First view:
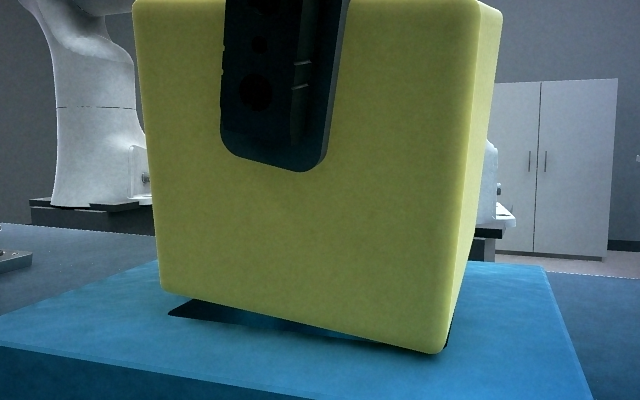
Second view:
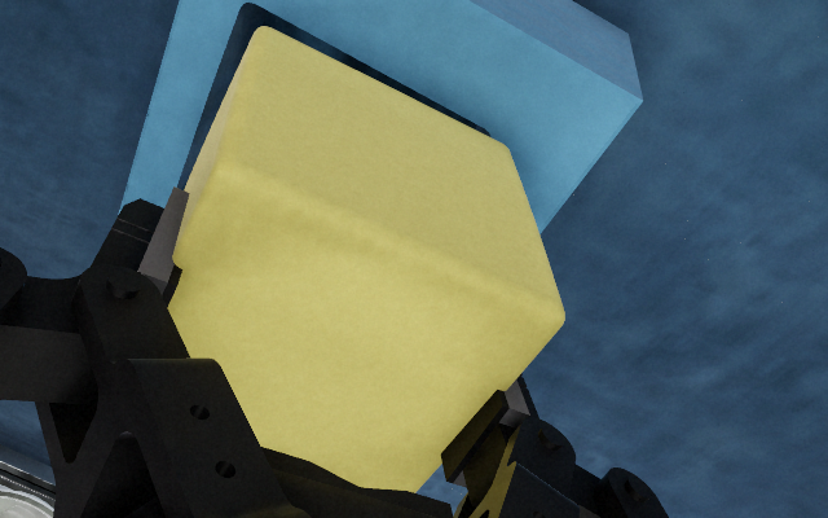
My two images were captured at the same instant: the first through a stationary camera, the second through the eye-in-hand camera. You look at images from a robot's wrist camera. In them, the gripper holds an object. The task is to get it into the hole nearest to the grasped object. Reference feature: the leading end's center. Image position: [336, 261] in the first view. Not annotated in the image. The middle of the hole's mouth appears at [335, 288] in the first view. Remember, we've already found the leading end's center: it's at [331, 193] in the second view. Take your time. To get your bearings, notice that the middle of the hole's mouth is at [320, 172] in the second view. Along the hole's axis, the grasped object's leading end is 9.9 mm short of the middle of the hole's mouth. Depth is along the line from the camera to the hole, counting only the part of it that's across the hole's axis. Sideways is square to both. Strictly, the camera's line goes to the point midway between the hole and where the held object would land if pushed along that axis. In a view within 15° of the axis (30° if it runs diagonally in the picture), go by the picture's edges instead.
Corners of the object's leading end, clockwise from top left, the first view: [158, 294], [280, 207], [473, 236], [440, 361]
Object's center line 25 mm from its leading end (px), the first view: [339, 178]
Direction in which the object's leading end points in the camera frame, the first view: [-0.02, 0.94, 0.33]
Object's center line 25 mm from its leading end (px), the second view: [327, 247]
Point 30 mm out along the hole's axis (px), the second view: [288, 230]
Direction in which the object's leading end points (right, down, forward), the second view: [-0.05, -0.59, 0.81]
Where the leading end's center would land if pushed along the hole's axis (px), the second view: [340, 176]
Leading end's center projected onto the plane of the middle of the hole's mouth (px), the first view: [336, 294]
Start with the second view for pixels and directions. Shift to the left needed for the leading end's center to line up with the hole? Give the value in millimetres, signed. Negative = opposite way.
5
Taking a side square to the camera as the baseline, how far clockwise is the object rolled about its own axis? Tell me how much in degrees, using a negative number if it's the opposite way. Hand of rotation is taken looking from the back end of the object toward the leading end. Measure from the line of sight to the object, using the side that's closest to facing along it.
21
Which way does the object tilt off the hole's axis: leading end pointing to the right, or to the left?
Left
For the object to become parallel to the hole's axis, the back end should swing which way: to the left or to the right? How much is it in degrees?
11° left
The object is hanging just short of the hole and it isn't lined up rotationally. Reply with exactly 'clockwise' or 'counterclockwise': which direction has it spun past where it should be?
clockwise
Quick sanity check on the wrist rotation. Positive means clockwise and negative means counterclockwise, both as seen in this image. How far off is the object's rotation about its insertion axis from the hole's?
2°
